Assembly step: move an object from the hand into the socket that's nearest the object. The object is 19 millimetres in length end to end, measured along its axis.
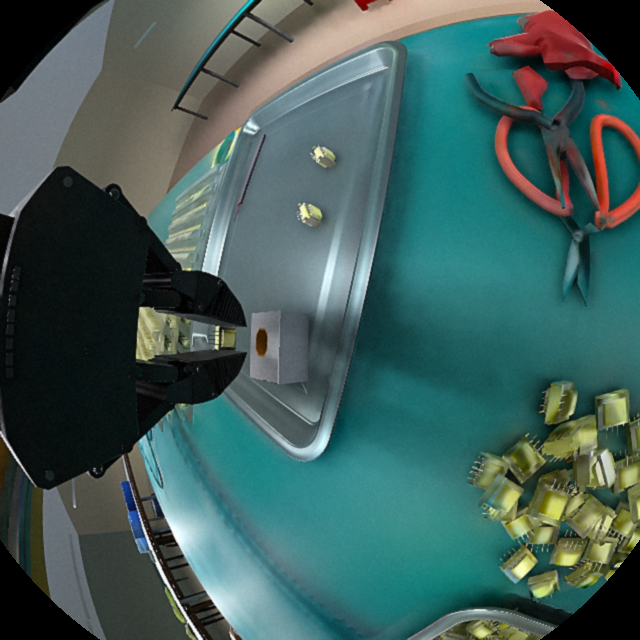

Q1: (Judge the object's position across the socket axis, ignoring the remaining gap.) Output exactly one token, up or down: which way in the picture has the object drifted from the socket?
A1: up
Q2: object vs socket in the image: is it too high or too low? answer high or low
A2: high
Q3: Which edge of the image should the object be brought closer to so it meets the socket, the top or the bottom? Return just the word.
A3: bottom
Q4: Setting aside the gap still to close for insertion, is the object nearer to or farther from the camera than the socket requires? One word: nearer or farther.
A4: farther
